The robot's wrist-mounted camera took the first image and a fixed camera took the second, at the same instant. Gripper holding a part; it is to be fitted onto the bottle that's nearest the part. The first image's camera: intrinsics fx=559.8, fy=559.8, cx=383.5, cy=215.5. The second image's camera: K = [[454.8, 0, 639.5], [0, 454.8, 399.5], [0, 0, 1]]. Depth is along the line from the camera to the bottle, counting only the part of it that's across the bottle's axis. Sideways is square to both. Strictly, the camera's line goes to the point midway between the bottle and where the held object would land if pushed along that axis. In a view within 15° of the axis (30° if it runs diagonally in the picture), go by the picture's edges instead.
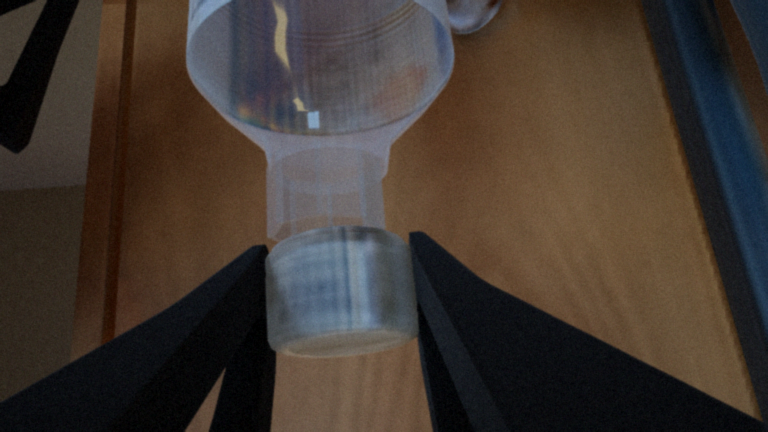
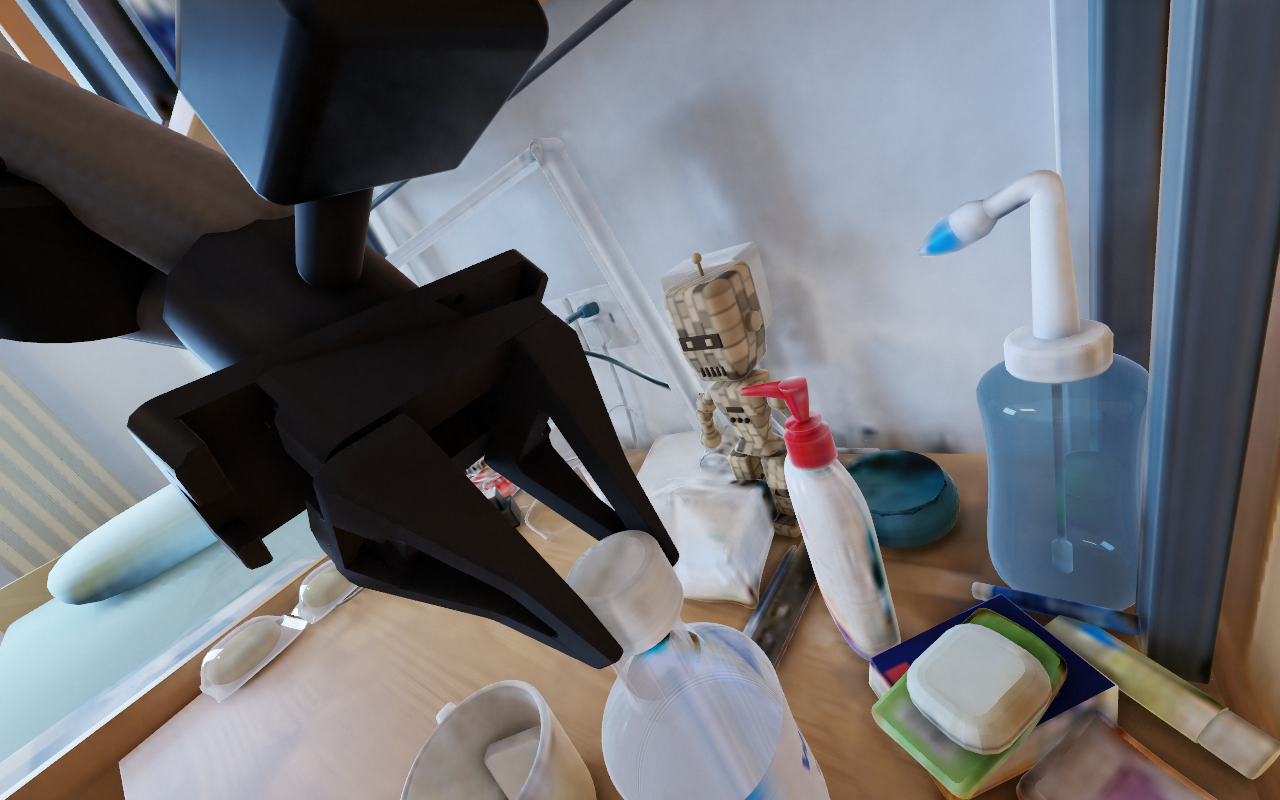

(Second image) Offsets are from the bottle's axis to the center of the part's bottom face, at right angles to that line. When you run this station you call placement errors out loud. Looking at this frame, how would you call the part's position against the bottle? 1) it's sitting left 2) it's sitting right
2
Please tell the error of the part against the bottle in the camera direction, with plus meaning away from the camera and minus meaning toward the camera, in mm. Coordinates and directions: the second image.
+1.0 mm
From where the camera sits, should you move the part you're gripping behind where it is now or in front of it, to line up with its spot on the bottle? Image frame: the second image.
In front
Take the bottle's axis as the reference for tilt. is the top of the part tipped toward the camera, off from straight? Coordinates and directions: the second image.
no
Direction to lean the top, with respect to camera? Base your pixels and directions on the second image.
Toward the camera.
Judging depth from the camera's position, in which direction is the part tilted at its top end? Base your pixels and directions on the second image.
Away from the camera's position
